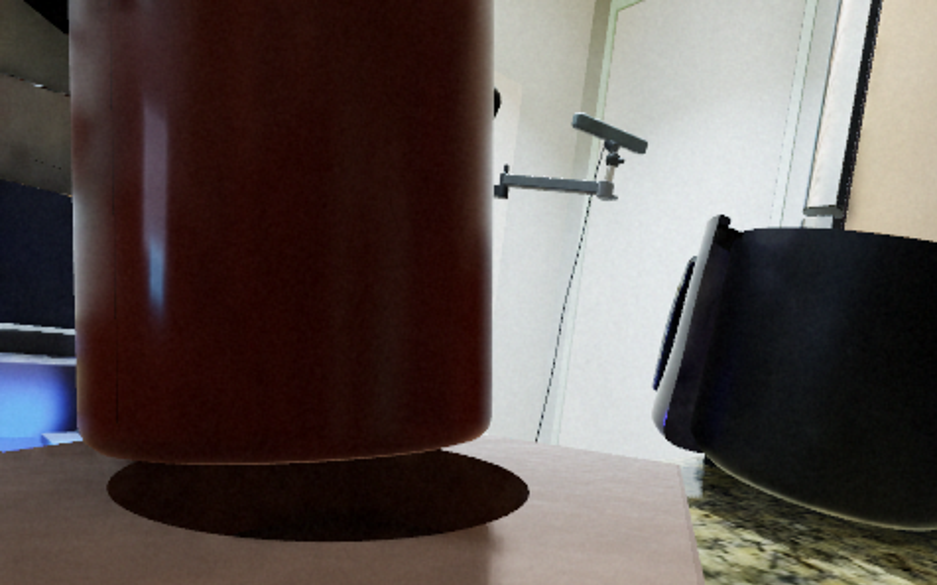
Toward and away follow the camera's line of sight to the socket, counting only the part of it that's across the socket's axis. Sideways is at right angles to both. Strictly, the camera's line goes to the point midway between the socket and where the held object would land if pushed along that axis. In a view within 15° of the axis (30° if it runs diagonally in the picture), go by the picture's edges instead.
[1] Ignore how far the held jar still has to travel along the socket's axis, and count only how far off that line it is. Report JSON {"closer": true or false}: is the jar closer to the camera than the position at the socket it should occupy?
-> {"closer": false}

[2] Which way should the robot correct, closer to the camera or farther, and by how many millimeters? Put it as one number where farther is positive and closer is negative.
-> -5.2 mm

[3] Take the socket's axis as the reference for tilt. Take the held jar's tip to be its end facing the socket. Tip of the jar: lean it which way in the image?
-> Left

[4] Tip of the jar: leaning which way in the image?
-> Right

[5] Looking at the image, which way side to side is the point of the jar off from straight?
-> Right

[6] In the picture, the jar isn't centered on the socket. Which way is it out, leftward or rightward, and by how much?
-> Leftward, 6.9 mm

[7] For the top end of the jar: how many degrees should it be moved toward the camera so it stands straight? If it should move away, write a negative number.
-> +6°

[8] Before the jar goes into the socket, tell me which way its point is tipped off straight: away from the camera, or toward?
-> Toward

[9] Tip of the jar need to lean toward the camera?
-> No
